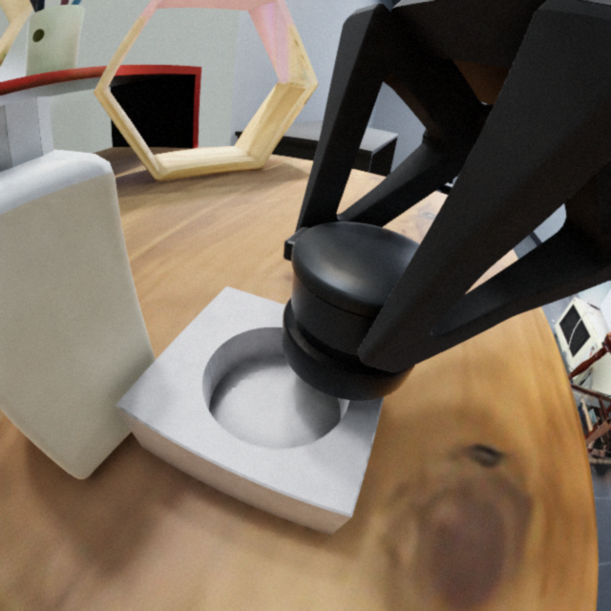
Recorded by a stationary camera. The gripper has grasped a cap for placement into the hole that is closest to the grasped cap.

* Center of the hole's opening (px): [276, 379]
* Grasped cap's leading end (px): [348, 345]
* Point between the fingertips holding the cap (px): [337, 300]
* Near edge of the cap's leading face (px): [343, 401]
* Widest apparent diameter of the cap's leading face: 133 px
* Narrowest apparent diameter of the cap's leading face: 95 px
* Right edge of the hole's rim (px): [352, 393]
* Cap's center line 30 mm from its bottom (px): [369, 267]
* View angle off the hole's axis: 37.7°
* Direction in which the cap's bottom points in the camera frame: [-0.10, 0.78, 0.62]
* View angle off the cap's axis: 45.9°
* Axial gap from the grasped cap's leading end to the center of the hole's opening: 4 mm
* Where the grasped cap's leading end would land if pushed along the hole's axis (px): [346, 353]
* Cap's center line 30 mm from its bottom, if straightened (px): [369, 267]
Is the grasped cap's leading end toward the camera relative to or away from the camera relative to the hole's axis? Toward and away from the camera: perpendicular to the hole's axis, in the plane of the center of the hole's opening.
Away
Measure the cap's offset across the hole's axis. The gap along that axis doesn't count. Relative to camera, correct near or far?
Near
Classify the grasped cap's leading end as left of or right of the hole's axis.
Right
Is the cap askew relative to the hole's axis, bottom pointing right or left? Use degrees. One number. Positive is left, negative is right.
-0.2
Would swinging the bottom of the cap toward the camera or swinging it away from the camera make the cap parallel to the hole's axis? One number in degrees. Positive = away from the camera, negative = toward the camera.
-0.2
